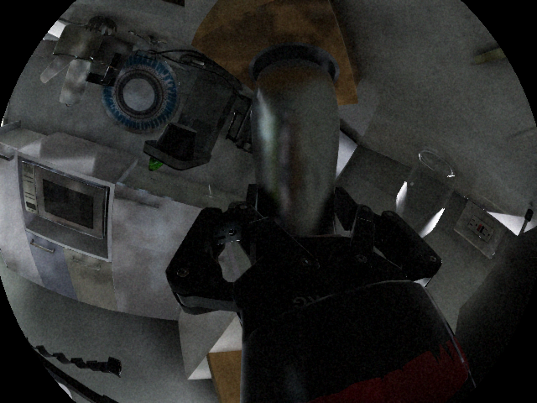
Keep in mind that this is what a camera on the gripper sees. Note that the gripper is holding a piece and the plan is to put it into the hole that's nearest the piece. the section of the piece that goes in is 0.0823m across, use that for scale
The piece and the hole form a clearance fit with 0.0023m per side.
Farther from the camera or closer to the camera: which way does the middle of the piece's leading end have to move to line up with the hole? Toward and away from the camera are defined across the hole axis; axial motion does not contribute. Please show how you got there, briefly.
Leading end at (294, 81), hole at (294, 74)
Gap along the axis ≈ 5.7 mm
Pushed straight in, it lands at (294, 77)
Its miss has a component of 3.6 px farther from the camera
Scale that way ≈ 0.55 px/mm
Offset = 3.6 / 0.55 = 6.5 mm
=> closer
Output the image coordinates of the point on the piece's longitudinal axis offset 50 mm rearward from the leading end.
(295, 121)
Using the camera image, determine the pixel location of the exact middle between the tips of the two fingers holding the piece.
(295, 192)
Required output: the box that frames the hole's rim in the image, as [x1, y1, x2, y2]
[252, 45, 335, 95]
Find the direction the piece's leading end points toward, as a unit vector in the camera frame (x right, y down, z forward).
[0.03, -1.00, 0.02]
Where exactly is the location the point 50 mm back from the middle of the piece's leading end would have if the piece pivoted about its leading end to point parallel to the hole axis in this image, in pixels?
(295, 121)
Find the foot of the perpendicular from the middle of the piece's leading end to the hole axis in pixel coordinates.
(294, 78)
